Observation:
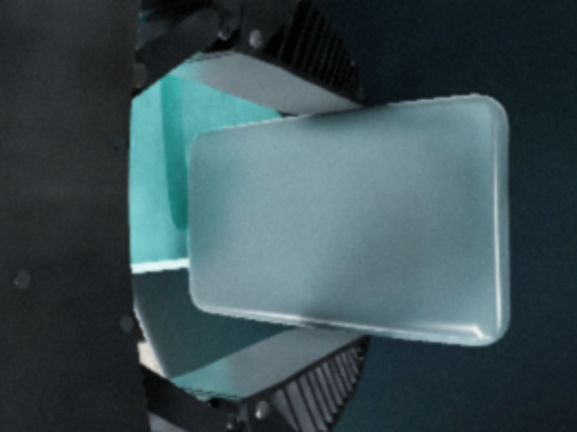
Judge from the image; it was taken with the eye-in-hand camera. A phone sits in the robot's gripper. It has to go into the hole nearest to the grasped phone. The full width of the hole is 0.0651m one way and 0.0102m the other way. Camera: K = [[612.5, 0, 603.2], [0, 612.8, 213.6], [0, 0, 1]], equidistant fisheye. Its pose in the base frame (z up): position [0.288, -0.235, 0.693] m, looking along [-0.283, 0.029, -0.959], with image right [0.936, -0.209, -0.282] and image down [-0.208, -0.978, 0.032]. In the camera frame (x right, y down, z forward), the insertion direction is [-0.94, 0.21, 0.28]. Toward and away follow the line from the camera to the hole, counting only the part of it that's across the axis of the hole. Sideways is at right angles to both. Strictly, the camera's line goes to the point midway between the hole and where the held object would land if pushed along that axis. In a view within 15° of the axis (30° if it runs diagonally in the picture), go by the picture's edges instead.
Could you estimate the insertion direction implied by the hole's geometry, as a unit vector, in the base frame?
[-1.00, 0.00, 0.00]
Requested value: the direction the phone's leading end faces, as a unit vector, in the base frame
[-0.98, 0.20, 0.00]
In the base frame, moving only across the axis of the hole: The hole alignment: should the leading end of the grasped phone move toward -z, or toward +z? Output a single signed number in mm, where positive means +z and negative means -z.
-0.9
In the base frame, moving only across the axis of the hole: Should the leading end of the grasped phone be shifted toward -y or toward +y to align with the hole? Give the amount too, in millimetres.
30.7 mm +y
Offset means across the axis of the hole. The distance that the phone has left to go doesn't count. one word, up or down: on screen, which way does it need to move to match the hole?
up
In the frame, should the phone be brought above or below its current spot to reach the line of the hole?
Above
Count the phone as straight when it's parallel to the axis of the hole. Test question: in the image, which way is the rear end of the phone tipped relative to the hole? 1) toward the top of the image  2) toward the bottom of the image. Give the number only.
2
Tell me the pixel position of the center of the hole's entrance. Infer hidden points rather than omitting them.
(174, 145)
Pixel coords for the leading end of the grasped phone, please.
(192, 221)
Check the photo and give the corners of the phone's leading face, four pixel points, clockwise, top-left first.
(187, 142), (200, 143), (201, 298), (188, 299)
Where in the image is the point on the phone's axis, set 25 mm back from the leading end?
(232, 221)
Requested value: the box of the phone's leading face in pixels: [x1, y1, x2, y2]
[187, 142, 201, 299]
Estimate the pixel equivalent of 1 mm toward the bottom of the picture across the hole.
2.6
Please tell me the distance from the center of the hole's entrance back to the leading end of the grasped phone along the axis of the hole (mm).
7.7
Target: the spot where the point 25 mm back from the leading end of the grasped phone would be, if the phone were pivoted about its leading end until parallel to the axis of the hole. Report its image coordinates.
(231, 206)
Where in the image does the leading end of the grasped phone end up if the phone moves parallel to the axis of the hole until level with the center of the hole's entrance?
(181, 225)
